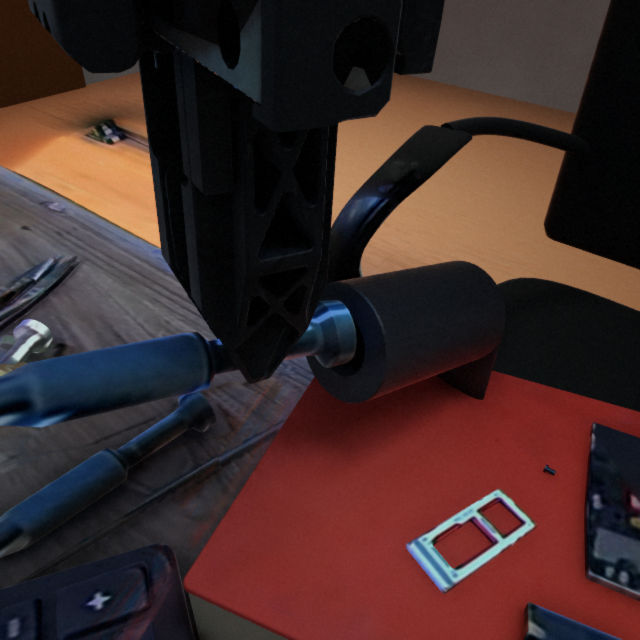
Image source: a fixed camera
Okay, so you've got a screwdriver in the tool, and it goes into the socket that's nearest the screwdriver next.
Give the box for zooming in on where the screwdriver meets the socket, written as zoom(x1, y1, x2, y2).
zoom(70, 180, 430, 540)
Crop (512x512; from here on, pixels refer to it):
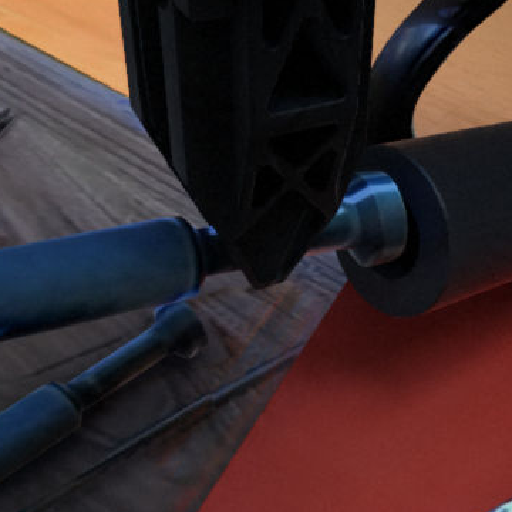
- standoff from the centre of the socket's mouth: 2.5 mm
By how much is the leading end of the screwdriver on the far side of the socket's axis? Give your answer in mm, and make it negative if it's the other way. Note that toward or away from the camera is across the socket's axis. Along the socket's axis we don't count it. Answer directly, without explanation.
-4.0
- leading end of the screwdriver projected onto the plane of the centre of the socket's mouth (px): (393, 212)
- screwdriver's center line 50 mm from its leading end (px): (117, 269)
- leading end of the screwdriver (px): (384, 214)
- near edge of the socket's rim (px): (417, 225)
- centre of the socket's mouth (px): (385, 233)
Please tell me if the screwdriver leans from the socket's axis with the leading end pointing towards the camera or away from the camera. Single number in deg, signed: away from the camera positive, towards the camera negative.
-14.1
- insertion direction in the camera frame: [0.75, -0.17, 0.64]
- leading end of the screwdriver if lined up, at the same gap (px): (375, 235)
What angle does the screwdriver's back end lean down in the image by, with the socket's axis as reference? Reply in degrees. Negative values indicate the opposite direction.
-2.6
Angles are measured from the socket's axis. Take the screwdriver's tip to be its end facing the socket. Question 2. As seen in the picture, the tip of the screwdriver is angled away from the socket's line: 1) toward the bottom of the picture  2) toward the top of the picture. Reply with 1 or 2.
1
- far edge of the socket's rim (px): (355, 240)
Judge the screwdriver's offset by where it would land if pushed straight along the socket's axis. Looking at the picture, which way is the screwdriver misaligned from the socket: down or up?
Up
